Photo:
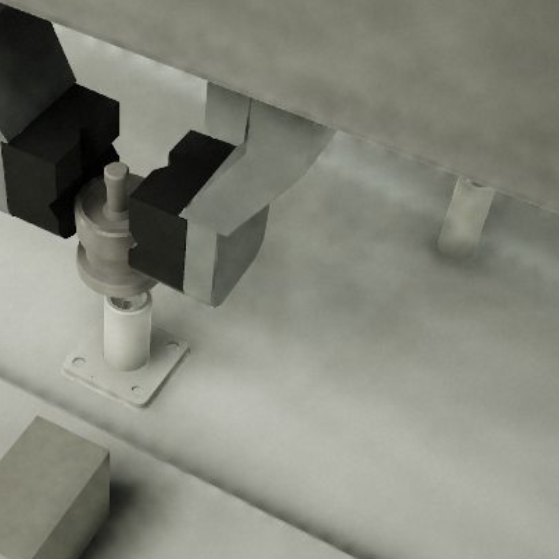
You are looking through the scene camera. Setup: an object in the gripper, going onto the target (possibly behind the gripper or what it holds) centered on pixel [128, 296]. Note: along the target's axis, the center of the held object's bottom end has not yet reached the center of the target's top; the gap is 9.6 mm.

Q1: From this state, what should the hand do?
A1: Tilt the object's top 2.9 degrees to the right and 6.6 degrees further from the camera, pivoting on its lower end. Shift the object 1.2 mm to the right and 2.0 mm further from the camera. Then guide it straight on.
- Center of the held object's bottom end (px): (122, 264)
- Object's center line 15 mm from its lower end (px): (118, 201)
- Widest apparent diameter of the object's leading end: 90 px
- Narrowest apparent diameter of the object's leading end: 69 px
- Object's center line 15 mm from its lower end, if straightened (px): (123, 193)
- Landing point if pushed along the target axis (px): (121, 304)
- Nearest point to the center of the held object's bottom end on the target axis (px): (129, 255)
